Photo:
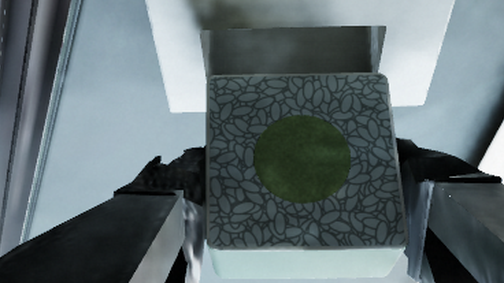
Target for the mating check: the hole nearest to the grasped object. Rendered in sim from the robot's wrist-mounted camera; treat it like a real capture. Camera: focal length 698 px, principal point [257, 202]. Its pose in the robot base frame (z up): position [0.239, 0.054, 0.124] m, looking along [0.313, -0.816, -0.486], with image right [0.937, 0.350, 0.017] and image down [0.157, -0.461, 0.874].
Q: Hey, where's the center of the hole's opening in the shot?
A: [292, 63]

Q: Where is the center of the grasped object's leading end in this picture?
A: [294, 96]

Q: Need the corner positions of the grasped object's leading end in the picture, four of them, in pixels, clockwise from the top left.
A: [206, 73], [387, 70], [373, 116], [213, 119]

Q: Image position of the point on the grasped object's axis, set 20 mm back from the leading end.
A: [298, 183]

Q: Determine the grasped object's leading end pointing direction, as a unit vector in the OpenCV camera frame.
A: [-0.01, -0.94, 0.34]

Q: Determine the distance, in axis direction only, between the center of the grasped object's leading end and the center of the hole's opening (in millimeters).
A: 7.6

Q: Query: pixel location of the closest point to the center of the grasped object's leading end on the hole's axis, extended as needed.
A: [293, 91]

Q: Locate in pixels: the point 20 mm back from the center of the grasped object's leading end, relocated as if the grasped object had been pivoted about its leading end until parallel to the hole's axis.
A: [299, 176]

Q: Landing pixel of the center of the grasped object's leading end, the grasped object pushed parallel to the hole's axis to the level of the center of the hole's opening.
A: [293, 68]

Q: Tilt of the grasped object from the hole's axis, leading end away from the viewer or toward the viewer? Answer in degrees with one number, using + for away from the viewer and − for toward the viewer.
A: -9

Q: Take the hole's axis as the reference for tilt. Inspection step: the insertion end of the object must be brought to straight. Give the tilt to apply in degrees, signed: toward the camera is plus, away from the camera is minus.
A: -9°

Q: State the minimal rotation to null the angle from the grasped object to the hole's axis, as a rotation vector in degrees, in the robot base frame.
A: [-9, -3, 0]

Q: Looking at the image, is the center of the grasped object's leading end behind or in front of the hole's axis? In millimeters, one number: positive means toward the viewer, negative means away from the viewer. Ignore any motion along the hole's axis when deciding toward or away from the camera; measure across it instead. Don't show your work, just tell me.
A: -1.7

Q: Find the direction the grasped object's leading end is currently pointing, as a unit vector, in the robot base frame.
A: [-0.05, 0.15, -0.99]

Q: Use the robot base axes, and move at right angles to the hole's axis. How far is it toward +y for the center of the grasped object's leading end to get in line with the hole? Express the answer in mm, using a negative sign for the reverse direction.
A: 1.5

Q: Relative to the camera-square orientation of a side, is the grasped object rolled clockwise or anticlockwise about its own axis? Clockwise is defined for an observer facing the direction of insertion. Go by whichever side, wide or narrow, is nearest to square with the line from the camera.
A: clockwise

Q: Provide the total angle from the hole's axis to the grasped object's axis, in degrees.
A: 9
